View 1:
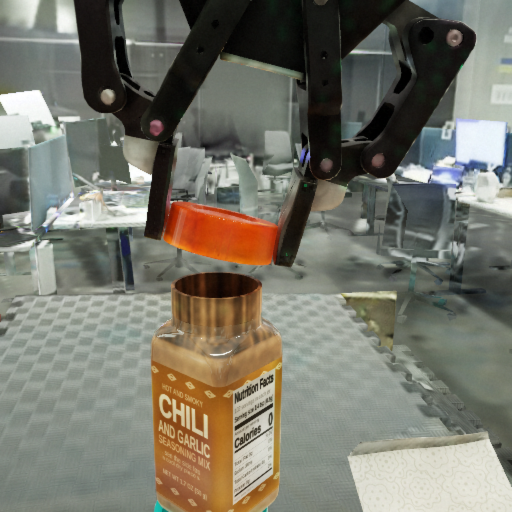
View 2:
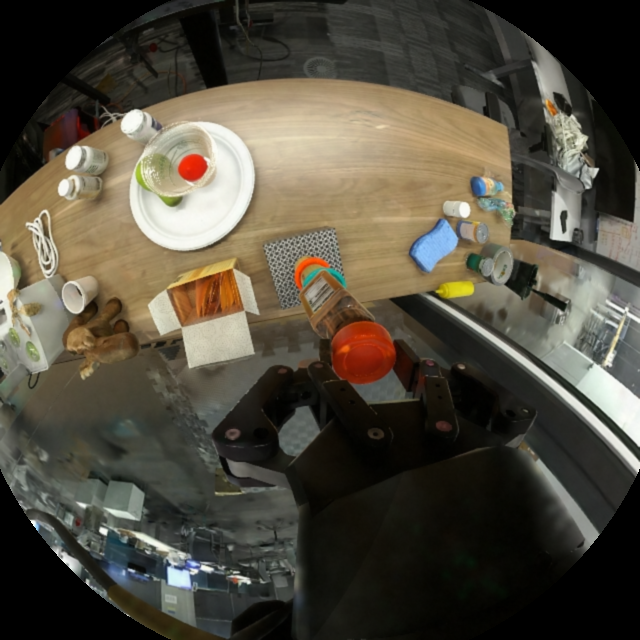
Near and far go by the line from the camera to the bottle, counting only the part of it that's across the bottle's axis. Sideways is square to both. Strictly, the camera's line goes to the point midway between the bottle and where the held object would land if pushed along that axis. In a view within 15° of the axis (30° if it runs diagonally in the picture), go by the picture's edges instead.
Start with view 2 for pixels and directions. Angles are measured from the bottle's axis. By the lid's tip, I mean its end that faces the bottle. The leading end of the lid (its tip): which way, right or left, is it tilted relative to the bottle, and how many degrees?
Right, 13°
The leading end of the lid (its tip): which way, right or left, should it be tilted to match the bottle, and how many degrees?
Left, 13°
